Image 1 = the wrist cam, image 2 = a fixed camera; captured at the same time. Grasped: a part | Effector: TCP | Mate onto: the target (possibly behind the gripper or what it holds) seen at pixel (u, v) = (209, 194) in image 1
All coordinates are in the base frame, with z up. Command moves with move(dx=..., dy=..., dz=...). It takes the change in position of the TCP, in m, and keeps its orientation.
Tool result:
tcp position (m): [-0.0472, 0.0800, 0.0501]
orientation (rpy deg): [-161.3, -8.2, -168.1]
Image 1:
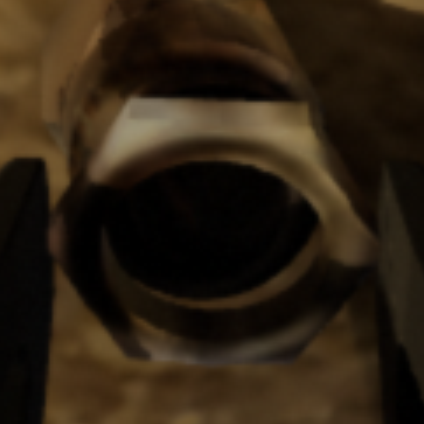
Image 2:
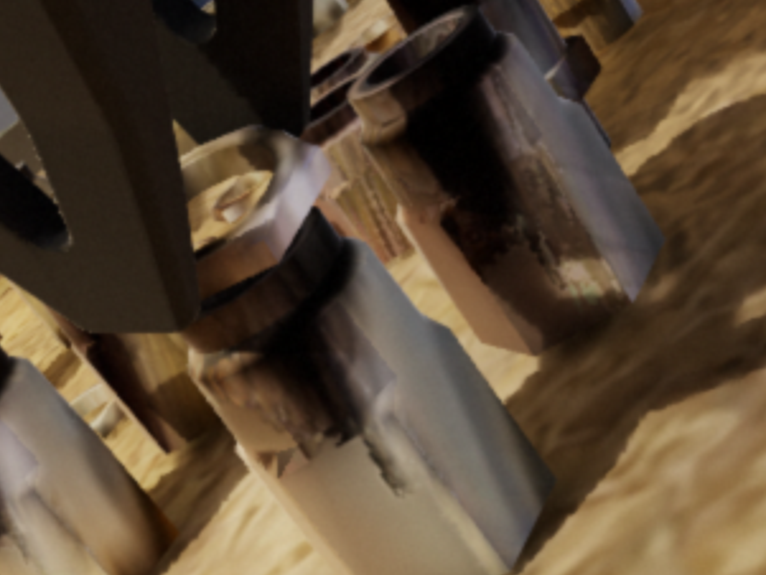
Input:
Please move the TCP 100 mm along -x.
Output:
move(dx=-0.1000, dy=0.0000, dz=0.0000)
